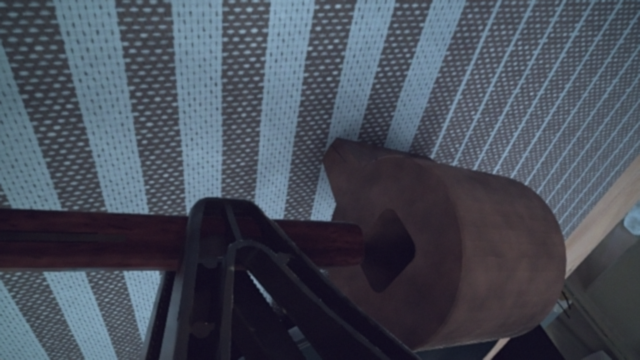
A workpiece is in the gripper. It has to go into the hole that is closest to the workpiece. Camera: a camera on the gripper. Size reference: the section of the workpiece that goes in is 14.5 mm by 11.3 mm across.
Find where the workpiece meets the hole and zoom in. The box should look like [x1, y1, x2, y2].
[310, 140, 490, 320]
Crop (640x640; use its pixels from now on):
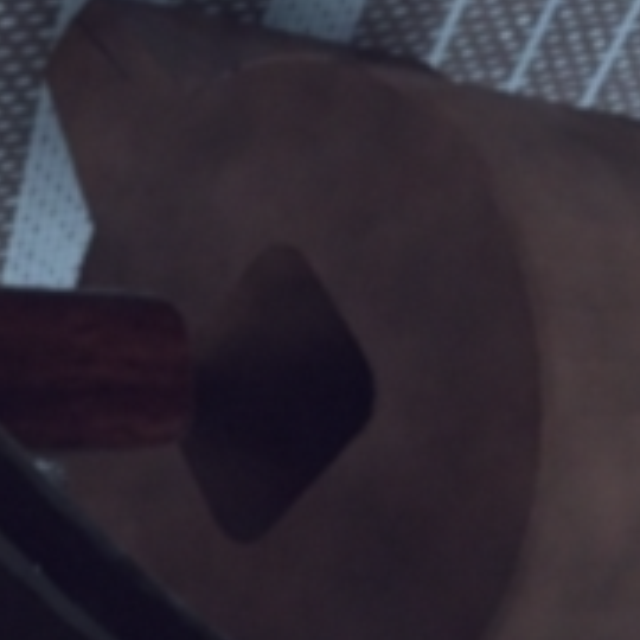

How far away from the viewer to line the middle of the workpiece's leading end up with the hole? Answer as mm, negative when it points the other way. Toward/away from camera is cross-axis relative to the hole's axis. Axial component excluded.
-3.2

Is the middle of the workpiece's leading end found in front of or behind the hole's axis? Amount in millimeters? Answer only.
behind, 3.2 mm

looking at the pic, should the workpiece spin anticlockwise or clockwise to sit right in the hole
anticlockwise

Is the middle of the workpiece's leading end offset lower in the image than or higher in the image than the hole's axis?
higher

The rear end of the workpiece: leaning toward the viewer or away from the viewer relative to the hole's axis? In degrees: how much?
0°

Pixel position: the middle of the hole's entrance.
(260, 393)

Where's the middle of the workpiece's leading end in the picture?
(138, 378)

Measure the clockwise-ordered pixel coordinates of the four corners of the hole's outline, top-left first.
(284, 221), (392, 398), (236, 565), (149, 389)

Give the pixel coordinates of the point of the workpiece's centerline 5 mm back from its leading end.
(85, 377)

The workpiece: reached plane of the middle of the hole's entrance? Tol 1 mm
no

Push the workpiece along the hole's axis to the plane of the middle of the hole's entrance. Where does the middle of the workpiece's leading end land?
(232, 381)

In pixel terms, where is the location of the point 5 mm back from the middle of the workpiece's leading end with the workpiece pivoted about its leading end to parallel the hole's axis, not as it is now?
(85, 375)
